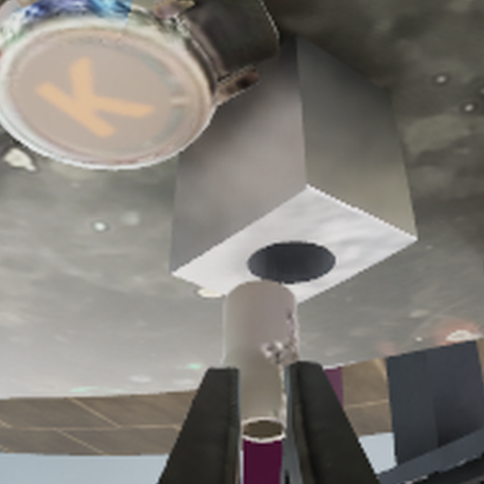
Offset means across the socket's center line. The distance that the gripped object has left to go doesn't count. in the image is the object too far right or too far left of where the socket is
too far left

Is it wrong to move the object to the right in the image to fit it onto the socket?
No

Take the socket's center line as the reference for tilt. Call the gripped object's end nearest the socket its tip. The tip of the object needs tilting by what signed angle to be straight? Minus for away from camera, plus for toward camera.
+13°

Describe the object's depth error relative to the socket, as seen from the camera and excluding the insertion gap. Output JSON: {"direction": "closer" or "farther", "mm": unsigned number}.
{"direction": "farther", "mm": 3.1}

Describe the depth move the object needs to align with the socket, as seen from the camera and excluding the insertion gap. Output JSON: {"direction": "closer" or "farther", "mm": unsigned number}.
{"direction": "closer", "mm": 3.1}

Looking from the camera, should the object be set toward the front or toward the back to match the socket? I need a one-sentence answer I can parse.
It should be set toward the front.
